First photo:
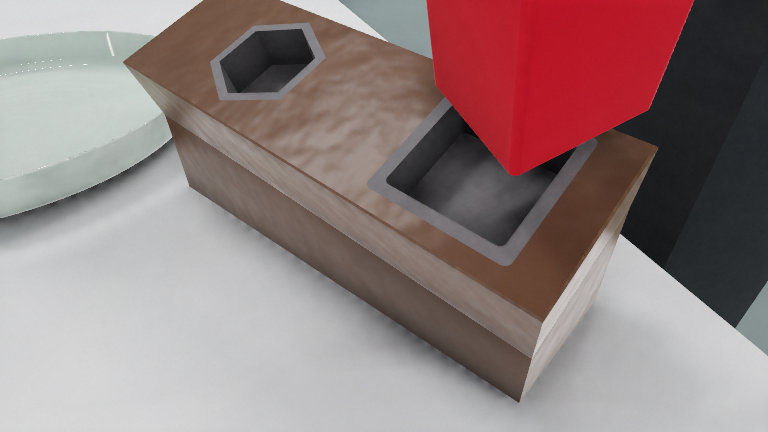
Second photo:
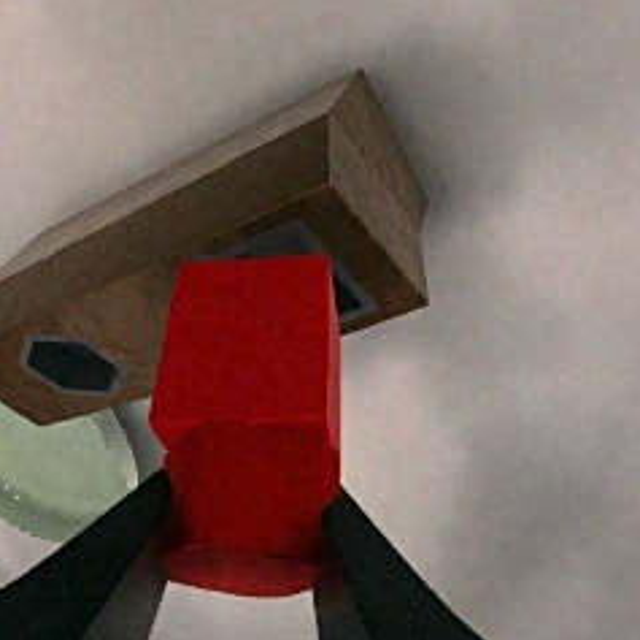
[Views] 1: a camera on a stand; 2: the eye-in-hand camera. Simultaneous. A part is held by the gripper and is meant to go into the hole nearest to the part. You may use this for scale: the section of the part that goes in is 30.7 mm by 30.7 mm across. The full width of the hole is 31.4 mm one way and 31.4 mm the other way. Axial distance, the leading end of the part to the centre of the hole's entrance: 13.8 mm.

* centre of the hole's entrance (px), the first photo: [479, 163]
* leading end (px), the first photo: [535, 94]
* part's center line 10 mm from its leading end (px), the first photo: [540, 55]
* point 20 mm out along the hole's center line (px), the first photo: [478, 98]
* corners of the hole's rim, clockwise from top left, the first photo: [461, 95], [579, 144], [502, 248], [383, 181]
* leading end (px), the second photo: [263, 305]
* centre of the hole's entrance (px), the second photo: [275, 293]
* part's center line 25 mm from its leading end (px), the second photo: [255, 407]
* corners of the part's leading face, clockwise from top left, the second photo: [176, 262], [327, 252], [341, 342], [210, 348]
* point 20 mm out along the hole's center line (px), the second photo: [270, 362]
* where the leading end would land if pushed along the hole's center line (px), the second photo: [267, 257]
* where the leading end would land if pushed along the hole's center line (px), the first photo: [529, 139]
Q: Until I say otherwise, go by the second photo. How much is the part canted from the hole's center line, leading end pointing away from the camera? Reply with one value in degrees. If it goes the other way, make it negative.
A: 0
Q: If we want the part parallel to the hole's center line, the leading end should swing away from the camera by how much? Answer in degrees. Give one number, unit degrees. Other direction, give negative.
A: 0
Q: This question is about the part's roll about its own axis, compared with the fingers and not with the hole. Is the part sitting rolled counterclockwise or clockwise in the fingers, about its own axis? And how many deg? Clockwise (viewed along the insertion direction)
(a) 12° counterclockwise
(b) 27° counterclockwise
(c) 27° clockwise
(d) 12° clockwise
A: a
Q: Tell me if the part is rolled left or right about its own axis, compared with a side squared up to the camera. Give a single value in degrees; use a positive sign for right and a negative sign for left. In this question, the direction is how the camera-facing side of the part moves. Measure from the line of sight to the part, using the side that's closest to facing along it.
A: -13
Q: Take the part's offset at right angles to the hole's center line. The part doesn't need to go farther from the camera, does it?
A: Yes, it does.
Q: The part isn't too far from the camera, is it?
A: No, it isn't.
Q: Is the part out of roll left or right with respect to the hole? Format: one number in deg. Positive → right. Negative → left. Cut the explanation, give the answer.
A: +25
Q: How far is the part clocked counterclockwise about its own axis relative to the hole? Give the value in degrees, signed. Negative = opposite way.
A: -25
